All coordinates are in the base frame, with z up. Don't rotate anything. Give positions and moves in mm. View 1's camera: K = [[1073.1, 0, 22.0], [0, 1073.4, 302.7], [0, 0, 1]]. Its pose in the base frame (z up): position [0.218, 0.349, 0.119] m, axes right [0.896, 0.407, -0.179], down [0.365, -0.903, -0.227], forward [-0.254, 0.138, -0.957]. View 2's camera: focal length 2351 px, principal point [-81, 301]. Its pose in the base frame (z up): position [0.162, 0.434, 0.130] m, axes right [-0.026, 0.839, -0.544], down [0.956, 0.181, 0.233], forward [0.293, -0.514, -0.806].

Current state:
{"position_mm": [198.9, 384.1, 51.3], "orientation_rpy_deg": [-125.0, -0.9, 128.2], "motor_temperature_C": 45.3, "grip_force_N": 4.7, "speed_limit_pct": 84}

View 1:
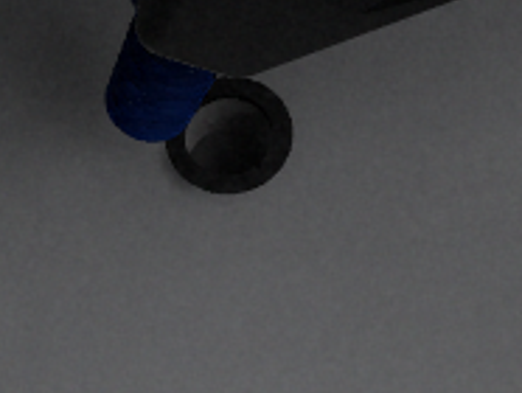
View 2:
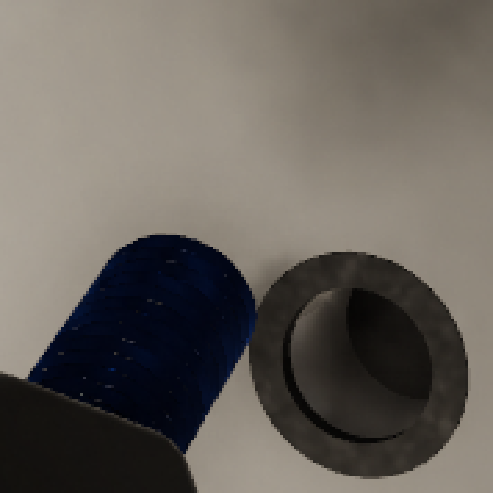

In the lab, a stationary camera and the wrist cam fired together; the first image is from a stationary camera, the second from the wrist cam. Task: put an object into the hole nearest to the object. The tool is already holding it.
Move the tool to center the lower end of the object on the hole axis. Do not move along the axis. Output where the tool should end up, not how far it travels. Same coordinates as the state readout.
[204.8, 388.7, 51.3]
